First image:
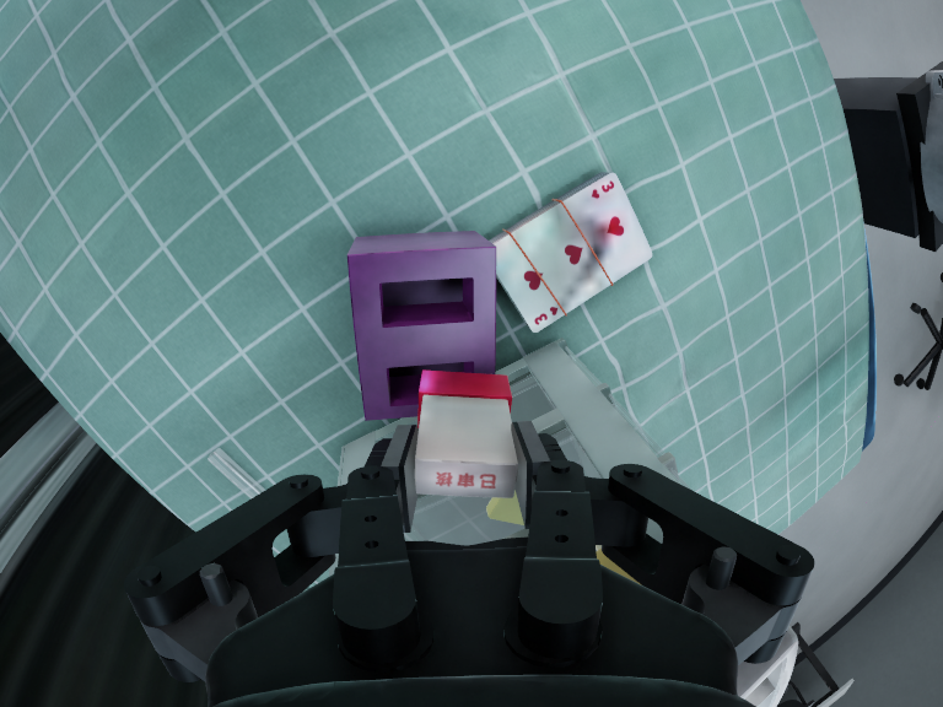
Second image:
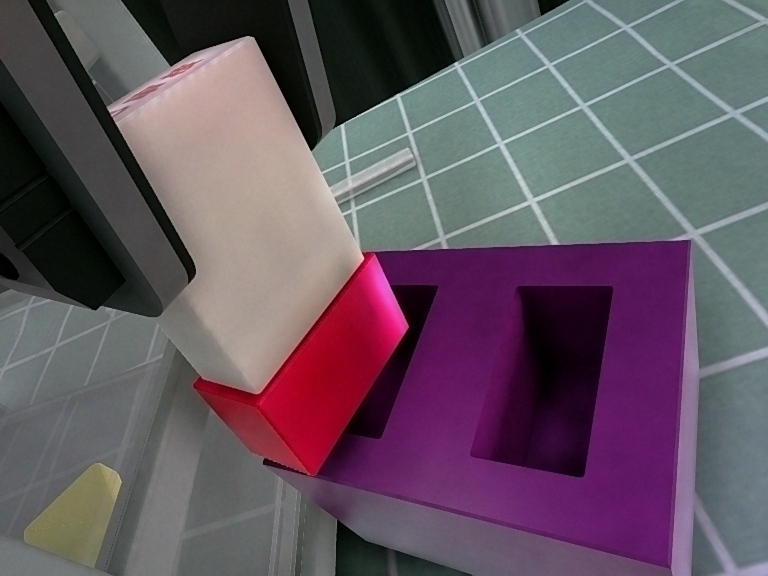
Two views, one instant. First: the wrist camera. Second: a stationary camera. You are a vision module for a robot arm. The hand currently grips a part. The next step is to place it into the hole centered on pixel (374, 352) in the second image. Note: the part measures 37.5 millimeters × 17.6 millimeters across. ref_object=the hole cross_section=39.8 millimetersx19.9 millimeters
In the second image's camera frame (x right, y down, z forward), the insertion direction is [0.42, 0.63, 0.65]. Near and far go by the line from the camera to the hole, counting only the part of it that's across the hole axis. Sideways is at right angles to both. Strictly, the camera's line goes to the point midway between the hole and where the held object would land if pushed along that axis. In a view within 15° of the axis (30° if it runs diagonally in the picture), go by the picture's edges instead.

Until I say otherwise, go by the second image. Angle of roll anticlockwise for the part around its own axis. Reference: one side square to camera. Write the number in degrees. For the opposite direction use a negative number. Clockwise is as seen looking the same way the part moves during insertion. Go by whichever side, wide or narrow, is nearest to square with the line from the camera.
+32

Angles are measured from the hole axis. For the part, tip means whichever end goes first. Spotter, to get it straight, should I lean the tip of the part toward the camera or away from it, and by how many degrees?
Away from the camera, 4°

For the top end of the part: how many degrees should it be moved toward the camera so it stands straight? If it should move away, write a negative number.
+4°

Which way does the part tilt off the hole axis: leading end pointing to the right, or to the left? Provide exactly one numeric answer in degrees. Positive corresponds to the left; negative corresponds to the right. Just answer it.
+7

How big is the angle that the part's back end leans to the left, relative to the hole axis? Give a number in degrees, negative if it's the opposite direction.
-7

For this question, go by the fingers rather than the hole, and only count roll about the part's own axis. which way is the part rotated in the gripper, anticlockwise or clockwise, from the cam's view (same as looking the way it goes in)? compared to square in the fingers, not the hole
clockwise

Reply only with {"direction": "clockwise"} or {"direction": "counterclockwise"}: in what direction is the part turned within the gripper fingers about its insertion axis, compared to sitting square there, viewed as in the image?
{"direction": "clockwise"}

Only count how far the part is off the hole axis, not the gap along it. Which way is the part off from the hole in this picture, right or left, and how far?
Left, 11 mm

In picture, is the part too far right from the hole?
No

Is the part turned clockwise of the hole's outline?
Yes.

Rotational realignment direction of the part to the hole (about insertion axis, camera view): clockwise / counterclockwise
counterclockwise

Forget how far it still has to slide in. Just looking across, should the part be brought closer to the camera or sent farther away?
farther away
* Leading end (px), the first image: (463, 389)
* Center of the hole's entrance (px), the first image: (431, 384)
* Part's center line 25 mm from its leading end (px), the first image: (464, 418)
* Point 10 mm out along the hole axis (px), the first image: (433, 394)
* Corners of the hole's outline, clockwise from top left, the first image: (386, 368), (474, 361), (474, 399), (390, 406)
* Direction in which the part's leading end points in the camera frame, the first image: [-0.03, -0.39, 0.92]
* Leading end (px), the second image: (334, 386)
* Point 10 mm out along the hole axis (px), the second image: (354, 326)
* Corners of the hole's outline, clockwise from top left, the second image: (370, 285), (439, 285), (380, 439), (304, 425)
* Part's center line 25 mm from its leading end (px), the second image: (277, 298)
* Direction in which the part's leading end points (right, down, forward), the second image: [0.35, 0.74, 0.58]
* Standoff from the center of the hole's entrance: 8 mm
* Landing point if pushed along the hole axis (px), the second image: (351, 405)
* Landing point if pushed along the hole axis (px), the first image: (461, 382)
